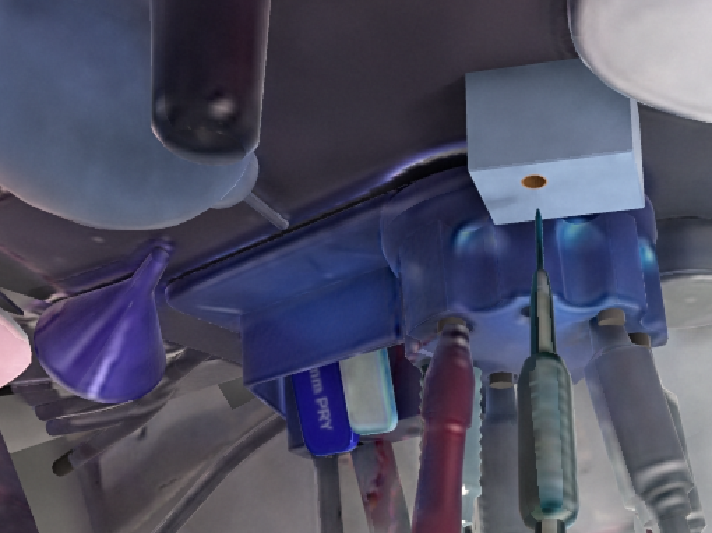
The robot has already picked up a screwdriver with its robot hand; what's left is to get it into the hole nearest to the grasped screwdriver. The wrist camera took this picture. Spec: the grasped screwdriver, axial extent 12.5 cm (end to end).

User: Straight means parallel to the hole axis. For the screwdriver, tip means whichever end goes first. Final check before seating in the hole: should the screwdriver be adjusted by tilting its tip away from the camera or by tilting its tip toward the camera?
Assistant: It should be adjusted by tilting its tip 15° toward the camera.
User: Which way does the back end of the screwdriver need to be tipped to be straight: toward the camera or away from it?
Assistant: The back end needs to be tipped away from the camera.
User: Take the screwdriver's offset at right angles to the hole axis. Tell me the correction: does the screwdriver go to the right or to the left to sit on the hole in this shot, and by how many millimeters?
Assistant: To the left, 0.6 millimeters
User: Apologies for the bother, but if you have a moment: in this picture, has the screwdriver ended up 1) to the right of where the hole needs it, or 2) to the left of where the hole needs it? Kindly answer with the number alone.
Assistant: 1
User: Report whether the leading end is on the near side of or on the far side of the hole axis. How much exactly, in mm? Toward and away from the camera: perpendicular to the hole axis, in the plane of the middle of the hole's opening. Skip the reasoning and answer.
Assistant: far side, 3.8 mm
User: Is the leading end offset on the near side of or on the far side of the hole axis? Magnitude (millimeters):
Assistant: far side, 3.8 mm
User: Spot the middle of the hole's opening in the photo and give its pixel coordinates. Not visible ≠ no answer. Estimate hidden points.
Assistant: (534, 181)
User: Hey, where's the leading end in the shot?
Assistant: (538, 209)
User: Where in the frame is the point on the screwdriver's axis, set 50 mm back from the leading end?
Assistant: (546, 395)
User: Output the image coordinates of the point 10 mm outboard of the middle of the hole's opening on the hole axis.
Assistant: (535, 222)
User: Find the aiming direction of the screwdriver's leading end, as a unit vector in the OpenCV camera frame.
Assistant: [-0.04, -0.88, 0.48]
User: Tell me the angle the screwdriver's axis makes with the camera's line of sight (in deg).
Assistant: 49 degrees
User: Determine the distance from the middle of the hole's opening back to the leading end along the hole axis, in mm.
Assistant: 4.8 mm
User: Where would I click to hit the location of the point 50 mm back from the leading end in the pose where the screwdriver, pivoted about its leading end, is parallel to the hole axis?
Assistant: (546, 420)
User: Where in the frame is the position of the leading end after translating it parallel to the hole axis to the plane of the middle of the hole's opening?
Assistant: (537, 189)
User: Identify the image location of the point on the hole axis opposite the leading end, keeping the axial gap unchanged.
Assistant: (535, 201)
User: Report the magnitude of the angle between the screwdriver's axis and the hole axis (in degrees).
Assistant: 15 degrees
